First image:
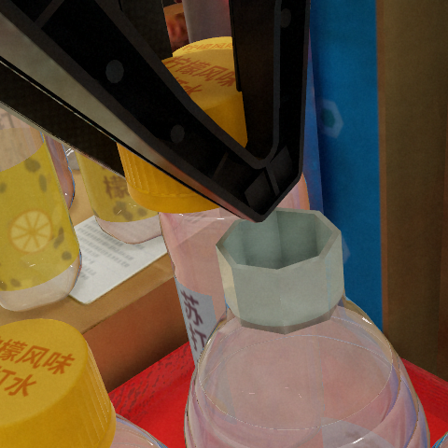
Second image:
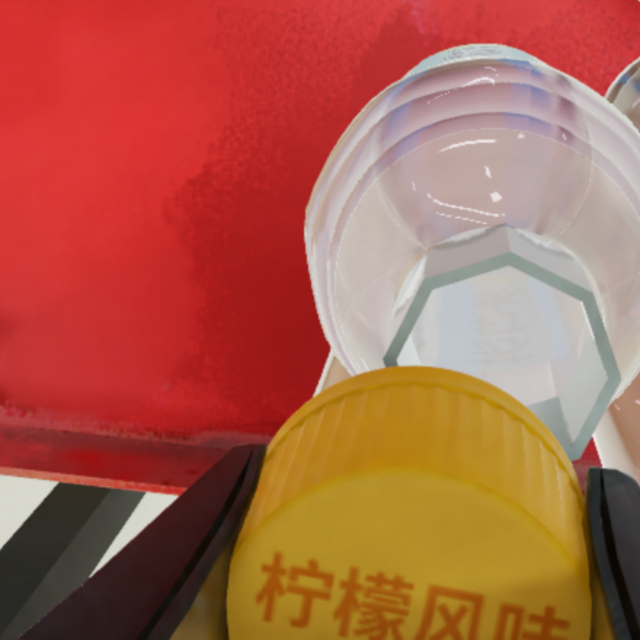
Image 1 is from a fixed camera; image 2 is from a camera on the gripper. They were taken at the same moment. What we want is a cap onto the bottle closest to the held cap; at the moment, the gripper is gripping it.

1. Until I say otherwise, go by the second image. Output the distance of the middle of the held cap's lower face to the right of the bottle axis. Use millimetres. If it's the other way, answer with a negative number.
-8

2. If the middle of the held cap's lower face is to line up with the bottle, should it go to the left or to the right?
Right

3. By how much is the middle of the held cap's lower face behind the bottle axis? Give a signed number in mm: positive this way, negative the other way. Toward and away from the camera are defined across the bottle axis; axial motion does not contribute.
+9

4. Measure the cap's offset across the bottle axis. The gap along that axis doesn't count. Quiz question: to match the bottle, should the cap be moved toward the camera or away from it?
Toward it

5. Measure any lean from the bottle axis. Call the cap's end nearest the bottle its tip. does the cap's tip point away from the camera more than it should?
no
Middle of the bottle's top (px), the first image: (276, 238)
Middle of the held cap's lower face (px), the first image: (204, 170)
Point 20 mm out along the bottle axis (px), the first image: (266, 151)
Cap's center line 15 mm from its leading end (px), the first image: (189, 98)
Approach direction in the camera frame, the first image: [0.23, 0.79, 0.57]
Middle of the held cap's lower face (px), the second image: (416, 528)
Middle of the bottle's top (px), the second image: (502, 369)
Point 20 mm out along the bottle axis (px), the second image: (509, 444)
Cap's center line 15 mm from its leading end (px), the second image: (406, 628)
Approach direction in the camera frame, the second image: [0.06, -0.07, 1.00]
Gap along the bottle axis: 18 mm
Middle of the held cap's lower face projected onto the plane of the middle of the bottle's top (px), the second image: (424, 447)
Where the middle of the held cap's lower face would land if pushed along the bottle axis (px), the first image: (218, 247)
